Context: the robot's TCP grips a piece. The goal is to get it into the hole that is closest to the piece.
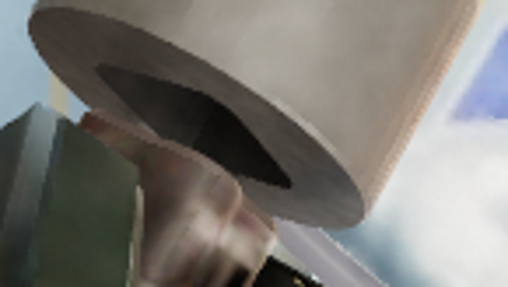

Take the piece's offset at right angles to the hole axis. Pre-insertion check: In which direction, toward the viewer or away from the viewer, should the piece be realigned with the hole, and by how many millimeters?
Away from the viewer, 2.4 mm

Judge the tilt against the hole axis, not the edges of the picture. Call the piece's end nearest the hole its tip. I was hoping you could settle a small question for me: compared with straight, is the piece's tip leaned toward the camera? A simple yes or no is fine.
Yes

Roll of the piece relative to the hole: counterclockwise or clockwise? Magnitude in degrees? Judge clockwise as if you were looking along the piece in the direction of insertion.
clockwise, 6.3°

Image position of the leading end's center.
(187, 168)

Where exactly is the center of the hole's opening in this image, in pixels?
(194, 127)

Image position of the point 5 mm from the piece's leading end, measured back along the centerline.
(160, 210)

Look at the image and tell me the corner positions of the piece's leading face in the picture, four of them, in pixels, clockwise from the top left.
(75, 95), (222, 160), (293, 238), (159, 175)

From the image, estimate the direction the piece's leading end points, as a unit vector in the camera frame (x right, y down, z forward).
[0.51, -0.84, 0.19]

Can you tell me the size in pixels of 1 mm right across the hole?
9.8

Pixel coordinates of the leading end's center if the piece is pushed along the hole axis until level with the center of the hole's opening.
(210, 129)

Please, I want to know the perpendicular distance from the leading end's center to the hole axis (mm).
2.8 mm
